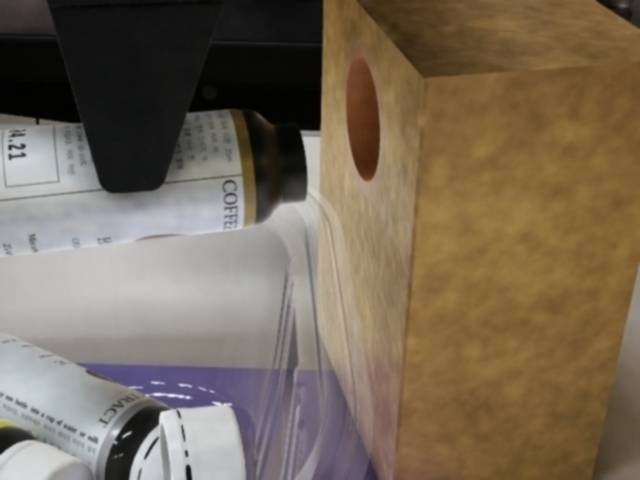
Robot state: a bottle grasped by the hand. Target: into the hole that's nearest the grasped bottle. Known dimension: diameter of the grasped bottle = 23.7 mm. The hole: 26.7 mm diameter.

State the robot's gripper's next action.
Shift the bottle 7.8 mm up in the image and 10.8 mm away from the camera. Then push it straight in.
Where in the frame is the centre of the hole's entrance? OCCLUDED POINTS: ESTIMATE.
(362, 119)
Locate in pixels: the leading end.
(298, 162)
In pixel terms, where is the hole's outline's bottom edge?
(367, 181)
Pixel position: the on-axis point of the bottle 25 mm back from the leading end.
(173, 175)
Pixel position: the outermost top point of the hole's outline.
(357, 56)
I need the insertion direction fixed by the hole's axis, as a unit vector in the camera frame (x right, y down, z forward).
[0.97, -0.10, 0.21]
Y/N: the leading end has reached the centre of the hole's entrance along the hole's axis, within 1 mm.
No
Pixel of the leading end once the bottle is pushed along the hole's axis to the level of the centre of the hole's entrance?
(378, 155)
